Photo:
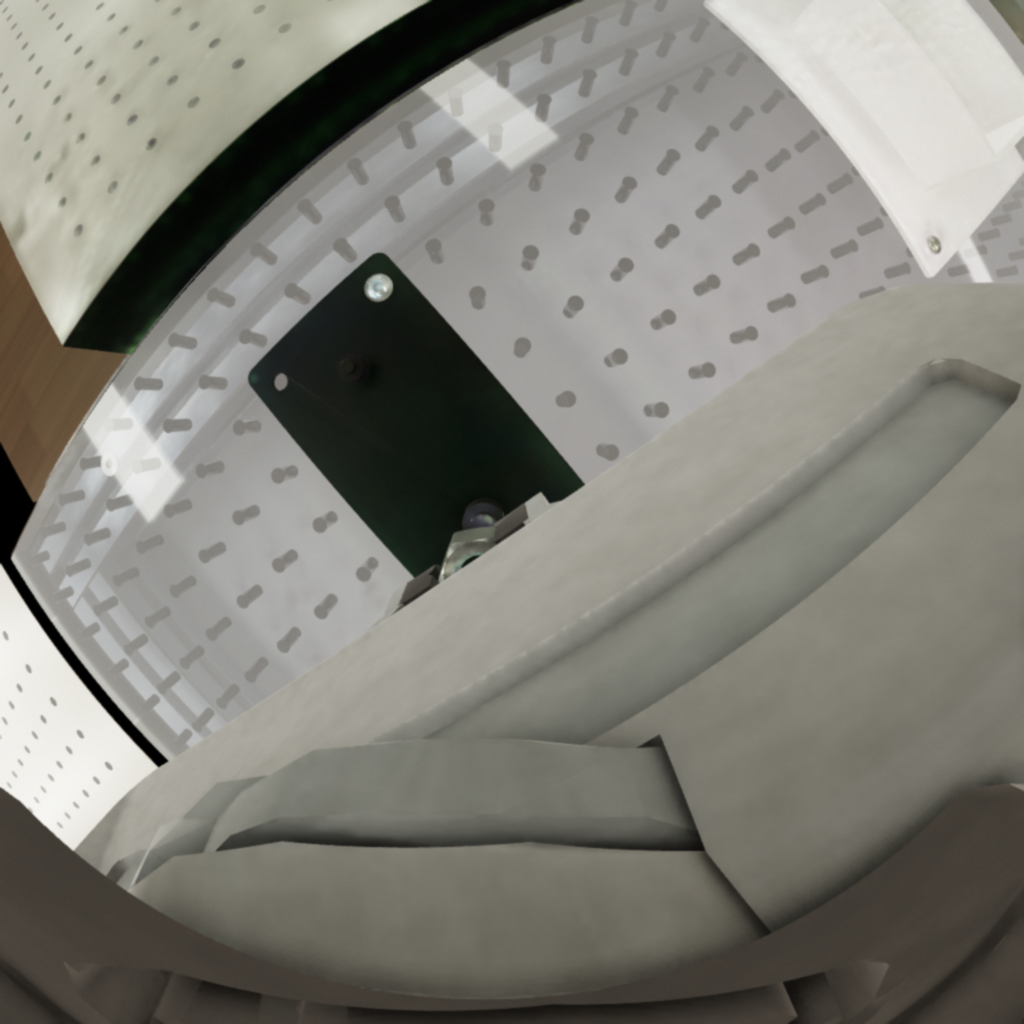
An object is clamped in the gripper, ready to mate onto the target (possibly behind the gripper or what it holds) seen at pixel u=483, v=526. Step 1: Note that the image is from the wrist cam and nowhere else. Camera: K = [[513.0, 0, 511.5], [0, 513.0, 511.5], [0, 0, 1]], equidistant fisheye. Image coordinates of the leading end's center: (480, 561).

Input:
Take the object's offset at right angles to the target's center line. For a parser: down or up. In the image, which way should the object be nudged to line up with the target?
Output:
up

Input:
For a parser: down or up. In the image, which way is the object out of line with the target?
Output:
down

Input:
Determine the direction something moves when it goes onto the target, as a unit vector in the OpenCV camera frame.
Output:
[-0.03, -0.18, 0.98]

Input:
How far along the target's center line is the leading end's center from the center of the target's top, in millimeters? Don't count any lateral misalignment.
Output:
Hard to tell from nearly end-on: roughly 23 to 41 mm. A side view would help.

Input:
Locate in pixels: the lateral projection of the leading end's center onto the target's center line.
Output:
(480, 553)

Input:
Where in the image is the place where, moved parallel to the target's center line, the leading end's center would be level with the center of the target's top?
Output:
(483, 533)
